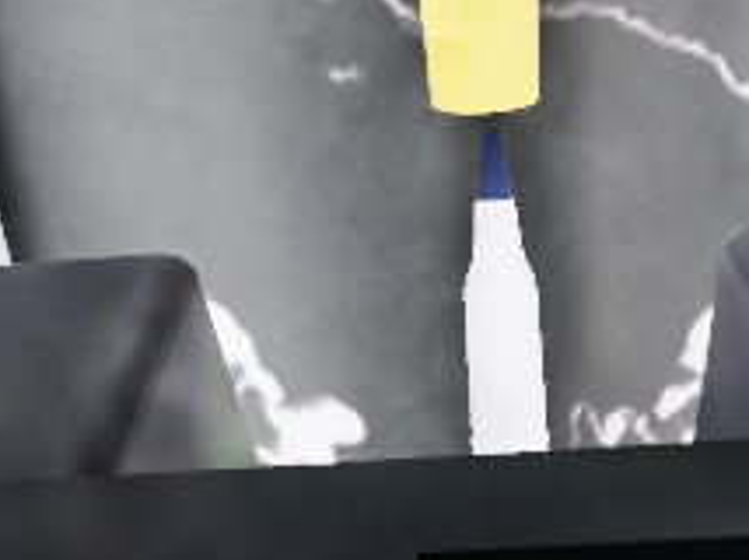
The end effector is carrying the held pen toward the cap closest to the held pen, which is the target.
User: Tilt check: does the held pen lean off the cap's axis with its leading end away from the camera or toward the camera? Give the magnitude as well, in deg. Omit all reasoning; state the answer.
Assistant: 13° away
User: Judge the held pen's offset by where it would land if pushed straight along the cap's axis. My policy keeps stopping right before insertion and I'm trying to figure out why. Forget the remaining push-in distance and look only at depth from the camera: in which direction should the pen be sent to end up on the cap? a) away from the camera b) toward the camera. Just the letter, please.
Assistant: b
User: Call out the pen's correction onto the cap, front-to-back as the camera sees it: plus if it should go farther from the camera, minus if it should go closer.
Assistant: -4.1 mm
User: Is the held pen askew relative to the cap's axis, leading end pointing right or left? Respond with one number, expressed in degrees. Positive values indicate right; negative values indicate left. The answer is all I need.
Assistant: 0
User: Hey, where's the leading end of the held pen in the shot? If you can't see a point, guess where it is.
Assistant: (490, 126)
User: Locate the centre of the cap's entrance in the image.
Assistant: (485, 101)
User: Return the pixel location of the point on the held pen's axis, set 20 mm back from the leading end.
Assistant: (502, 316)
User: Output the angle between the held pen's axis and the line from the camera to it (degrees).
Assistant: 89
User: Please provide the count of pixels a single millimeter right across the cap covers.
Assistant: 9.9
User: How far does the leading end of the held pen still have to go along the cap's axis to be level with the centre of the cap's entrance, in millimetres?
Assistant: 3.4 mm
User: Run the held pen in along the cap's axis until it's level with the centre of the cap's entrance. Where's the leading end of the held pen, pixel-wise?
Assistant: (488, 93)
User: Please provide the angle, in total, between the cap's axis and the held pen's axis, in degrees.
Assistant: 13
